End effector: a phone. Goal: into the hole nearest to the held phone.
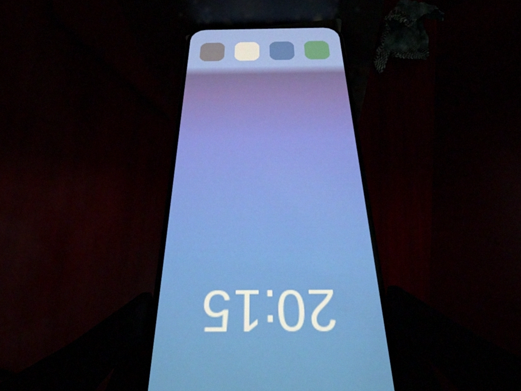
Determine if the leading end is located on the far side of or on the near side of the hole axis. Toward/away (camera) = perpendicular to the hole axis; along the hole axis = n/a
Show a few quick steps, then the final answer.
Leading end at (264, 33), hole at (262, 36)
Gap along the axis ≈ 0.7 mm
Pushed straight in, it lands at (264, 32)
Its miss has a component of 4.3 px to the near side
Scale that way ≈ 1.81 px/mm
Offset = 4.3 / 1.81 = 2.4 mm
=> Near side

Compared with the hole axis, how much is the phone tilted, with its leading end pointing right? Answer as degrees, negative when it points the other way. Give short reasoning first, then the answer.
Leading end at (264, 33)
50 mm back along its center line: (265, 112)
If it were straight, that would be at (266, 105)
The difference has a component of 1.1 px left
At about 2.32 px/mm, that's 1.1 / 2.32 = 0.5 mm
Its back end leans asin(0.5 / 50) = 1° that way, so its leading end points right
=> +1

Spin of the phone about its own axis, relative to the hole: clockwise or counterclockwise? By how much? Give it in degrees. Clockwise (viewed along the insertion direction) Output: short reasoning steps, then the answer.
Across its leading end, its midline runs from (197, 34) to (331, 31)
Matched to the hole, that would run from (198, 39) to (332, 26)
So it's rolled about 5° clockwise
=> 5 degrees clockwise

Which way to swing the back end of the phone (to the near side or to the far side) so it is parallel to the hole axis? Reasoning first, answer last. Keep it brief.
If it were straight, the phone would be seen about 34° from end-on
It's seen about 39° from end-on
Its back end leans 39 - 34 = 5° to the far side, so its leading end points to the near side
=> Near side

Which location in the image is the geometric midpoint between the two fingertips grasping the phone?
(267, 304)

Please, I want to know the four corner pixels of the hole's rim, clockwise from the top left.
(184, 35), (342, 18), (339, 38), (190, 53)

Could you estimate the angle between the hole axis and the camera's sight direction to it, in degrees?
34
